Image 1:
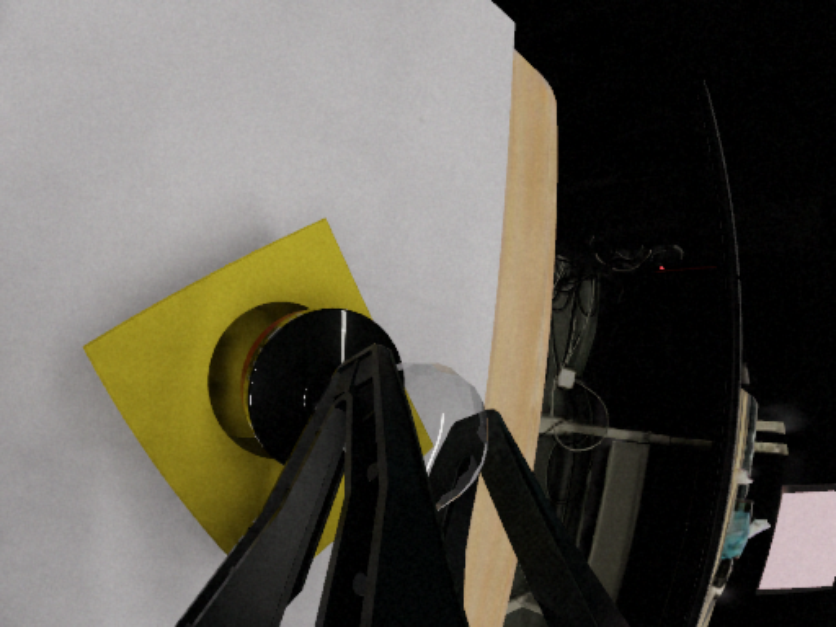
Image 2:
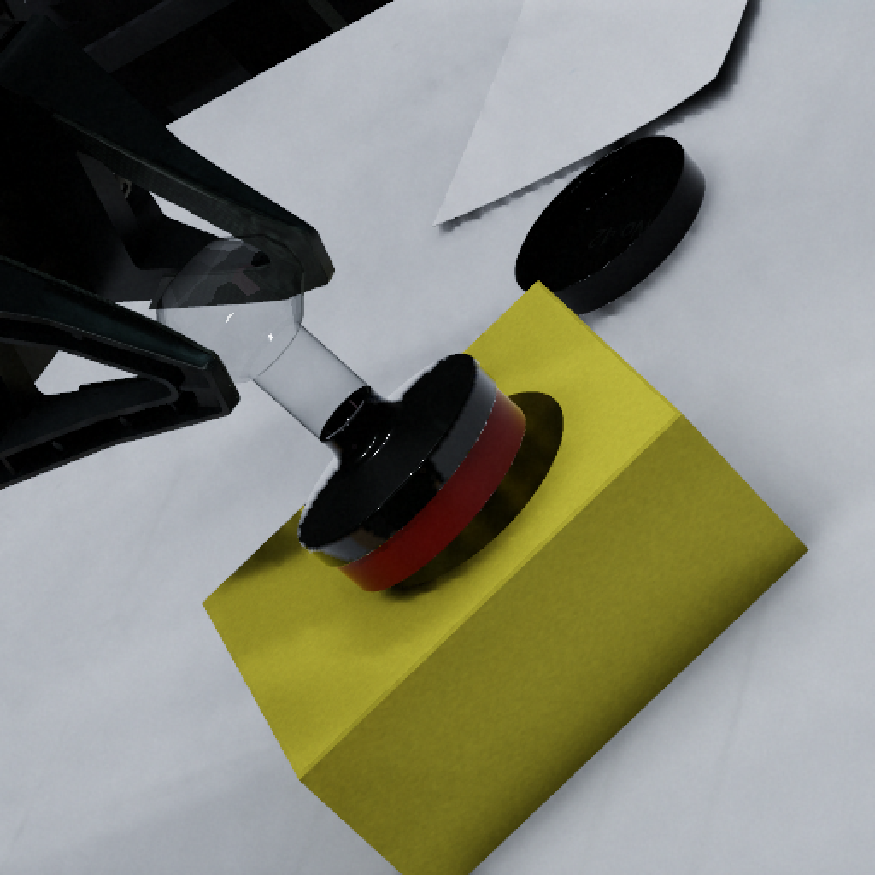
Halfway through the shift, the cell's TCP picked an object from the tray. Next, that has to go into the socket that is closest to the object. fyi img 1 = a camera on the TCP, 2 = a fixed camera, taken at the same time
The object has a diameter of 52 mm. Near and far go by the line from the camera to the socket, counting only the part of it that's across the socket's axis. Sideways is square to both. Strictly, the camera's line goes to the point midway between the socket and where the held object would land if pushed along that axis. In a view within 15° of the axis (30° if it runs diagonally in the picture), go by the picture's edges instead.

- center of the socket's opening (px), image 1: (284, 381)
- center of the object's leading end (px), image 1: (312, 384)
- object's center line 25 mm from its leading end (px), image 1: (346, 402)
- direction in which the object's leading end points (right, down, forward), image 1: [-0.58, -0.07, 0.81]
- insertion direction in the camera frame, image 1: [-0.66, 0.05, 0.75]
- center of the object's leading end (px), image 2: (440, 498)
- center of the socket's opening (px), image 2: (464, 487)
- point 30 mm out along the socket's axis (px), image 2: (371, 394)
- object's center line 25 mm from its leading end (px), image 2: (353, 420)
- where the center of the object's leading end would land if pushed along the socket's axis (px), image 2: (456, 514)
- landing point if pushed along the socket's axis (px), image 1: (306, 383)
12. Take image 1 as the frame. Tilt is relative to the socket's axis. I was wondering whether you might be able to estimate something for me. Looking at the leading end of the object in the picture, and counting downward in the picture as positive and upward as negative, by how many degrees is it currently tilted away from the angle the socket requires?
-8°
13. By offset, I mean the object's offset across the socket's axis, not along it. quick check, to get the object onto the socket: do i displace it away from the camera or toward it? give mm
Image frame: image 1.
toward the camera, 7.9 mm
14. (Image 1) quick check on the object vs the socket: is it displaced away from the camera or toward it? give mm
away from the camera, 7.9 mm
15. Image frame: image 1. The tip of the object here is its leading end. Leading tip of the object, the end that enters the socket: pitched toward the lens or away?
Away
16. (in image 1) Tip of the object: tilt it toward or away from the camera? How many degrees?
Toward, 3°
